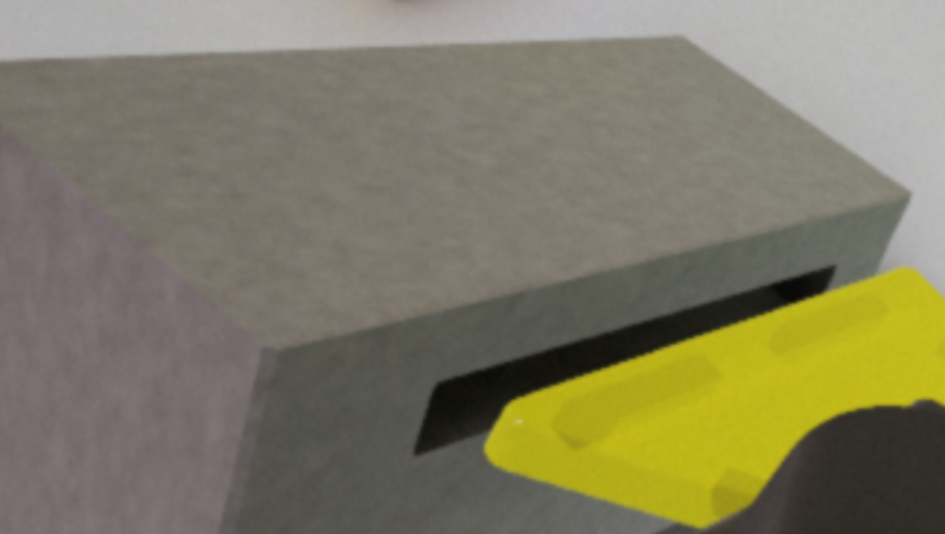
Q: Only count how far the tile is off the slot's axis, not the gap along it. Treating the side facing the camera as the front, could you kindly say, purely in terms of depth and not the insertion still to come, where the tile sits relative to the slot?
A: In front of it
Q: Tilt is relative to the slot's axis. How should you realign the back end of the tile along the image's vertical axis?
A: Tilt it up
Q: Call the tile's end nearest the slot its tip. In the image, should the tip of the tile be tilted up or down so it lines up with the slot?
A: down
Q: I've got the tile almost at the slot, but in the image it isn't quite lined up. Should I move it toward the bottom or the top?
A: bottom
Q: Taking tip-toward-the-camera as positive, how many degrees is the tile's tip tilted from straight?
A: 6 degrees
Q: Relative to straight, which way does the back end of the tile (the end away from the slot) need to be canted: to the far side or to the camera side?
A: Camera side
